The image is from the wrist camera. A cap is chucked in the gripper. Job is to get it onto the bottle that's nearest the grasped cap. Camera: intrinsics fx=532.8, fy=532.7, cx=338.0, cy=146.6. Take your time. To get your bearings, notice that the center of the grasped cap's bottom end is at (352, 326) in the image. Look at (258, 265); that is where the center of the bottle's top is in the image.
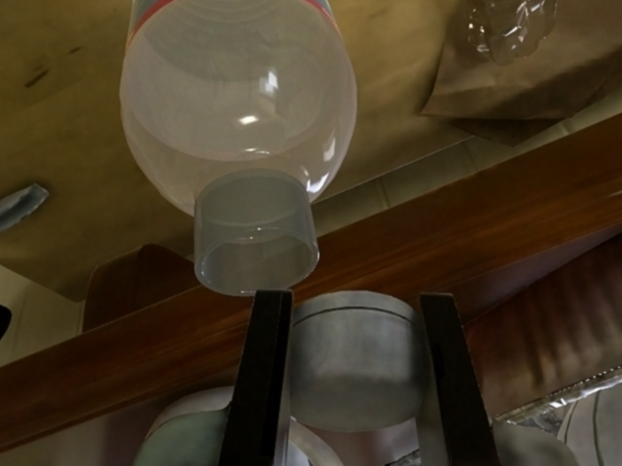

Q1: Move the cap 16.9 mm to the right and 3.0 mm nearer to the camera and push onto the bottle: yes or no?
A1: No. That move goes the wrong way. Swing the cap's rear end 10° to the right and 5° further from the camera, pivoting on its leading end. Move the cap 16.9 mm to the left and 3.0 mm nearer to the camera. Then push it straight on.

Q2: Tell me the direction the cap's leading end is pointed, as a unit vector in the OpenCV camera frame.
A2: [-0.01, -0.67, 0.75]

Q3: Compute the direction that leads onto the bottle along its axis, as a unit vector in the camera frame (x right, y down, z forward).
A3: [-0.18, -0.71, 0.68]

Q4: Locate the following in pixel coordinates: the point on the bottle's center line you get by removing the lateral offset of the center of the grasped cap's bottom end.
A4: (265, 336)

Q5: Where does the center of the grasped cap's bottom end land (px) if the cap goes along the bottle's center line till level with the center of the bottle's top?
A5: (338, 259)

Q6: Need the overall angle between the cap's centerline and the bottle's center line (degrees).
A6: 11°
